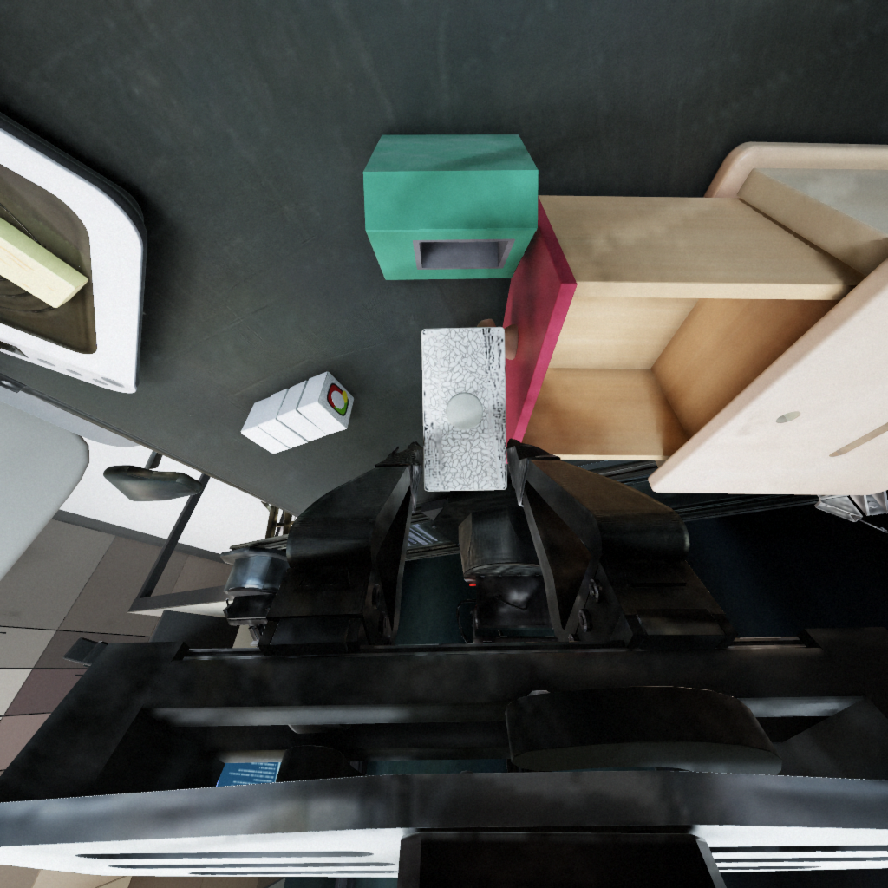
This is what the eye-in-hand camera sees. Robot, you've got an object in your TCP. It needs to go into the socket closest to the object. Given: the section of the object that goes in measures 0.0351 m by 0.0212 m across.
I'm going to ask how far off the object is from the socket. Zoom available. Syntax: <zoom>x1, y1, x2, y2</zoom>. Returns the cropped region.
<zoom>240, 190, 660, 610</zoom>
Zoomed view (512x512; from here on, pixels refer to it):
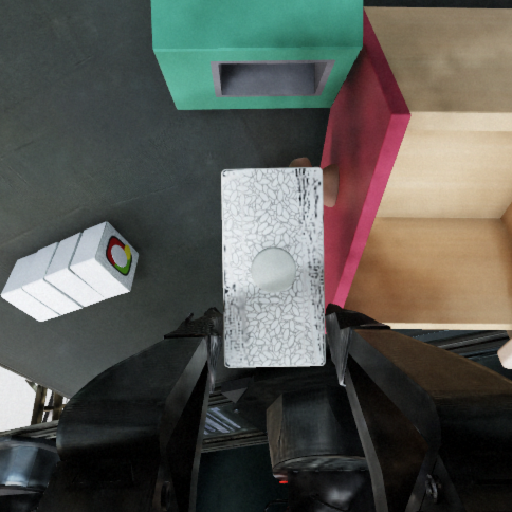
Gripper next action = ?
Shift the object 2.4 mm closer to the camera. Then push it straight in.
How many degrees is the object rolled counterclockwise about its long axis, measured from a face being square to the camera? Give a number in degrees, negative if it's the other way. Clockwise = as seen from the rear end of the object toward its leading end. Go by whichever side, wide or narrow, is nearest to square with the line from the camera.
-3
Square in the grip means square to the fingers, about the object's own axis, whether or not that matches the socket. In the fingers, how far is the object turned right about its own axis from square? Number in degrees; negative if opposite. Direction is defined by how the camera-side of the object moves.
0
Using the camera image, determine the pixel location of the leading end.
(270, 175)
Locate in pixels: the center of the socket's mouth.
(270, 80)
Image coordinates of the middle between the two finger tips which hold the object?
(272, 314)
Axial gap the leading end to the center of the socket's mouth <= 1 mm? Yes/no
No
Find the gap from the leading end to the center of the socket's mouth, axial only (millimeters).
32.3 mm
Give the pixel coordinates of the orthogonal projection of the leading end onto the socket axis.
(271, 173)
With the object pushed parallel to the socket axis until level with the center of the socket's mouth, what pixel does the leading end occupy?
(269, 83)
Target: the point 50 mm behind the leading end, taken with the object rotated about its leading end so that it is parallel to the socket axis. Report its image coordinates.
(272, 310)
